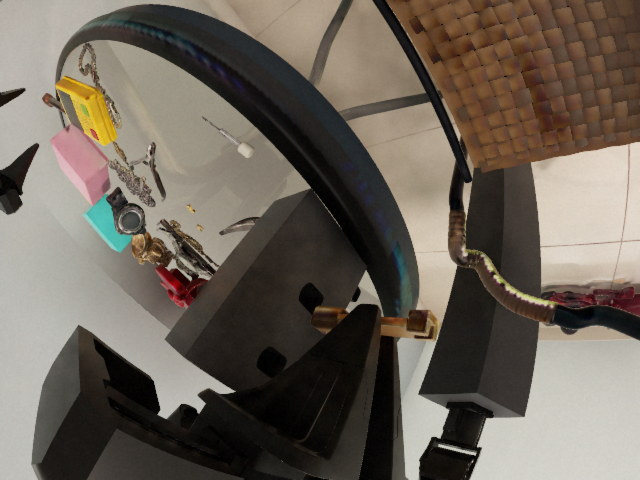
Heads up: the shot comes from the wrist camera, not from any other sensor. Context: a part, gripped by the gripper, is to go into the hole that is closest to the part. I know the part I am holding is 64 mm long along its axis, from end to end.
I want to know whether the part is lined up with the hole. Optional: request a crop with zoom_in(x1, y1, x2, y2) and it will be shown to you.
zoom_in(220, 240, 400, 420)
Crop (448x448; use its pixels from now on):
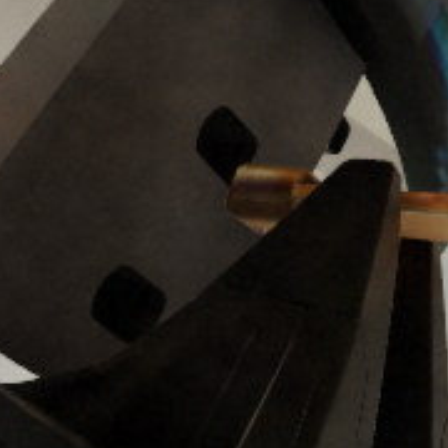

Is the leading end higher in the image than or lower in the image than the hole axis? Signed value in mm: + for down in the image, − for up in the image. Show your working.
Leading end at (245, 198), hole at (227, 145)
Gap along the axis ≈ 14.9 mm
Pushed straight in, it lands at (201, 191)
Its miss has a component of 48.7 px down in the image
Scale that way ≈ 4.23 px/mm
Offset = 48.7 / 4.23 = 11.5 mm
Final answer: 11.5

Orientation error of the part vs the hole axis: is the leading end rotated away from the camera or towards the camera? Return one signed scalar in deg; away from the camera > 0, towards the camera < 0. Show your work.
If it were straight, the part would be seen about 44° from end-on
It's seen about 49° from end-on
Its back end leans 49 - 44 = 5° away from the camera, so its leading end points towards the camera
Final answer: -5

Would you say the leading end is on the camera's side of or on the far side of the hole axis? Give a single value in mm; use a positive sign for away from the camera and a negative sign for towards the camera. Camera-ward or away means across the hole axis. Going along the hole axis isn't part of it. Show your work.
Leading end at (245, 198), hole at (227, 145)
Gap along the axis ≈ 14.9 mm
Pushed straight in, it lands at (201, 191)
Its miss has a component of 20.4 px towards the camera
Scale that way ≈ 3.21 px/mm
Offset = 20.4 / 3.21 = 6.4 mm
Final answer: -6.4

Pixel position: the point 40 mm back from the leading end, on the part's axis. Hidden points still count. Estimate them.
(409, 216)

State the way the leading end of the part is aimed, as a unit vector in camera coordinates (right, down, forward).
[-0.75, 0.09, 0.66]

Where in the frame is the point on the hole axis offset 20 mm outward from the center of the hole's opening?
(288, 149)

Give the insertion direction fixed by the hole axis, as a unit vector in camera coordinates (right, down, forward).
[-0.69, 0.10, 0.72]
